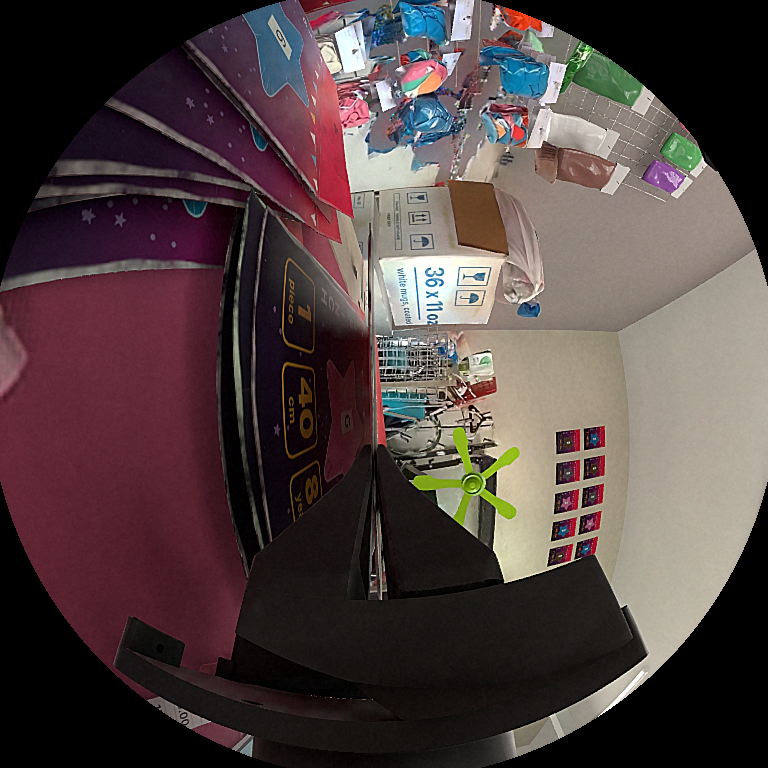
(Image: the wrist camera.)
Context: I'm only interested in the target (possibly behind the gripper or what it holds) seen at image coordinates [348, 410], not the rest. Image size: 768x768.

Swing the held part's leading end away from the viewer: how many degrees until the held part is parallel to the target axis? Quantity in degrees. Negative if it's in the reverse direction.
8
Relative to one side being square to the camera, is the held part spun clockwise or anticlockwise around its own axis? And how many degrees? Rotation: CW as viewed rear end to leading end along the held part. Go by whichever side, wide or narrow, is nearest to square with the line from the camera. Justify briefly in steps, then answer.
Across its leading end, its midline runs from (371,299) to (376,516)
Square to the camera, that would run from (371,301) to (376,518)
So it's rolled about 3° anticlockwise
So: anticlockwise, 3°
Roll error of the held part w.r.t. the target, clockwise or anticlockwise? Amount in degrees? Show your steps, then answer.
Across its leading end, its midline runs from (371,299) to (376,516)
Matched to the target, that would run from (371,299) to (376,515)
So it's rolled about 0°
So: 0°
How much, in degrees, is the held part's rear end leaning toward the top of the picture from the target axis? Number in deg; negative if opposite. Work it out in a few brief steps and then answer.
Leading end at (373,410)
10 mm back along its center line: (386,409)
If it were straight, that would be at (386,409)
The difference has a component of 0.1 px toward the bottom of the picture
At about 1.33 px/mm, that's 0.1 / 1.33 = 0.1 mm
Its rear end leans asin(0.1 / 10) = 1° that way, so its leading end points toward the top of the picture
So: -1
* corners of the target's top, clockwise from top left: (274,206), (370,329), (376,476), (299,624)
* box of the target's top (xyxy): [274, 206, 376, 624]
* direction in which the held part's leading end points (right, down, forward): [-1.00, 0.02, -0.03]
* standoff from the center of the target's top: 17.0 mm
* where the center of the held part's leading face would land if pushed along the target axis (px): (351,410)
